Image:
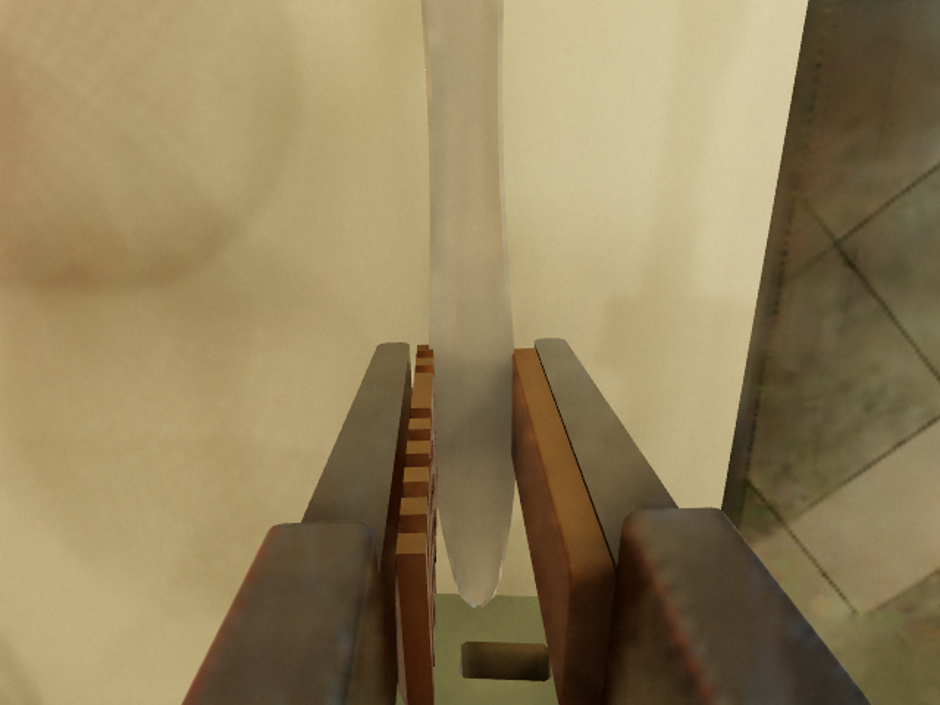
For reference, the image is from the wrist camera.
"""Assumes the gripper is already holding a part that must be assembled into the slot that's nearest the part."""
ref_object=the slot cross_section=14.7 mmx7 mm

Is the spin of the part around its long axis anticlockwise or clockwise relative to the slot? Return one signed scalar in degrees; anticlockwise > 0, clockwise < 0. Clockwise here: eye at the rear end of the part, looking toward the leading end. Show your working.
Across its leading end, its midline runs from (462, 602) to (493, 600)
Matched to the slot, that would run from (462, 600) to (493, 601)
So it's rolled about 8° anticlockwise
So: +8
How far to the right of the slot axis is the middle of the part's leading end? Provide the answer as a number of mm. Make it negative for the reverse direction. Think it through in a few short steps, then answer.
Leading end at (477, 601), slot at (504, 660)
Gap along the axis ≈ 17.9 mm
Pushed straight in, it lands at (480, 689)
Its miss has a component of 25.0 px to the left
Scale that way ≈ 6.31 px/mm
Offset = 25.0 / 6.31 = 4.0 mm
So: -4.0
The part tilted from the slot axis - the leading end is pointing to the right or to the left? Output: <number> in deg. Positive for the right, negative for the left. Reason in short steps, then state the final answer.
Leading end at (477, 601)
50 mm back along its center line: (467, 249)
If it were straight, that would be at (468, 256)
The difference has a component of 1.3 px to the left
At about 8.79 px/mm, that's 1.3 / 8.79 = 0.1 mm
Its rear end leans asin(0.1 / 50) = 0° that way
So: 0
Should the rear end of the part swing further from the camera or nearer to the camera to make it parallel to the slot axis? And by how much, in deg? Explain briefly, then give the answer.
If it were straight, the part would be seen about 44° from end-on
It's seen about 49° from end-on
Its rear end leans 49 - 44 = 5° further from the camera, so its leading end points nearer to the camera
So: nearer, 5°
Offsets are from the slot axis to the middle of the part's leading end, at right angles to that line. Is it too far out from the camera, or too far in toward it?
Too far in toward the camera, 5.1 mm.
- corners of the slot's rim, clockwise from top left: (461, 641), (549, 644), (551, 681), (458, 677)
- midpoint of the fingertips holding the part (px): (472, 396)
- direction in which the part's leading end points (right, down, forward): [0.03, 0.95, 0.30]
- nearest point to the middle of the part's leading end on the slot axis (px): (504, 574)
